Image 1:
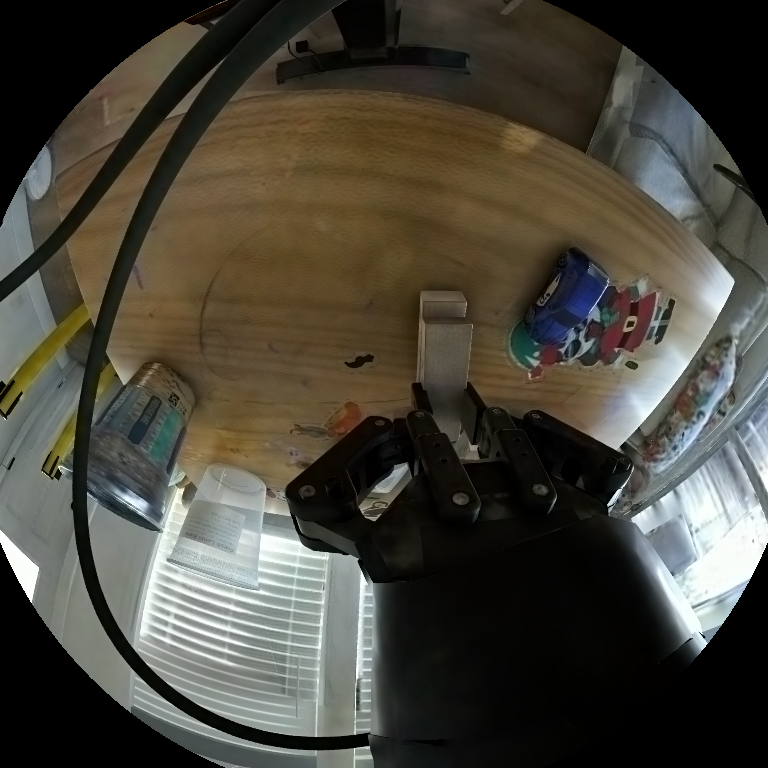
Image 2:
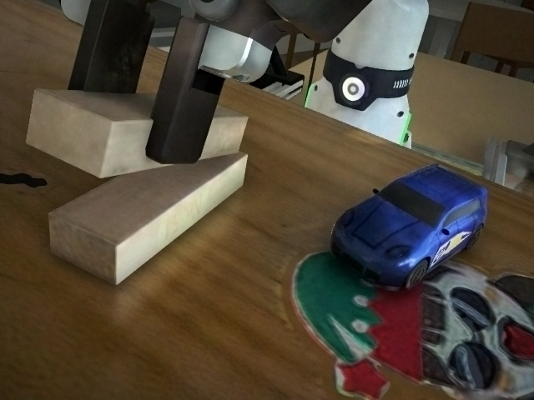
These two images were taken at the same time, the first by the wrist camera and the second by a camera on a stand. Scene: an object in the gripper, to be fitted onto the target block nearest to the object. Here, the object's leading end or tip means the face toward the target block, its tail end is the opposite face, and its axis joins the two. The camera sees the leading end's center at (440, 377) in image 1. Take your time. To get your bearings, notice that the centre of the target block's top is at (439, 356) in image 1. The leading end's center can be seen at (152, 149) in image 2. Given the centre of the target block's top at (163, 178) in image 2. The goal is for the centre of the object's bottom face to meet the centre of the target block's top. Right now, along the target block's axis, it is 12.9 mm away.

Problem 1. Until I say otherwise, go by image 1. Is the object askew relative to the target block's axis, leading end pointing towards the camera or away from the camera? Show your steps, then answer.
If it were straight, the object would be seen about 44° from end-on
It's seen about 30° from end-on
Its tail end leans 44 - 30 = 14° towards the camera, so its leading end points away from the camera
Final answer: Away
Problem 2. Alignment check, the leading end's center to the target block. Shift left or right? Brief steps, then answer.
Leading end at (440, 377), target block at (439, 356)
Gap along the axis ≈ 12.9 mm
Pushed straight on, it lands at (437, 363)
Its miss has a component of 3.8 px left
Scale that way ≈ 1.59 px/mm
Offset = 3.8 / 1.59 = 2.4 mm
Final answer: Right
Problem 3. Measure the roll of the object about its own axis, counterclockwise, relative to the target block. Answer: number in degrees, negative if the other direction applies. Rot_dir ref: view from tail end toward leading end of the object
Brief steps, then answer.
Across its leading end, its midline runs from (420, 378) to (460, 377)
Matched to the target block, that would run from (420, 378) to (460, 377)
So it's rolled about 0°
Final answer: 0
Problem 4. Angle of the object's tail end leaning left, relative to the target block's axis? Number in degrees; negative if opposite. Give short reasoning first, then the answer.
Leading end at (440, 377)
10 mm back along its center line: (443, 385)
If it were straight, that would be at (442, 389)
The difference has a component of 1.6 px right
At about 1.74 px/mm, that's 1.6 / 1.74 = 0.9 mm
Its tail end leans asin(0.9 / 10) = 5° that way, so its leading end points left
Final answer: -5
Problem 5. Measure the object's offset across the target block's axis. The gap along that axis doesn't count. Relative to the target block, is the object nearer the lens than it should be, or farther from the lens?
Farther
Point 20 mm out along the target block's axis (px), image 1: (444, 377)
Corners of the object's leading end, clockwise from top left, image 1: (421, 316), (465, 316), (454, 427), (418, 428)
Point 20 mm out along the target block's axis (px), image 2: (167, 123)
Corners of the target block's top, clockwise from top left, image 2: (45, 212), (194, 133), (249, 153), (117, 247)
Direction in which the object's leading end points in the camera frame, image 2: [-0.29, 0.91, 0.29]
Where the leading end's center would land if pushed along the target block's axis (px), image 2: (150, 184)
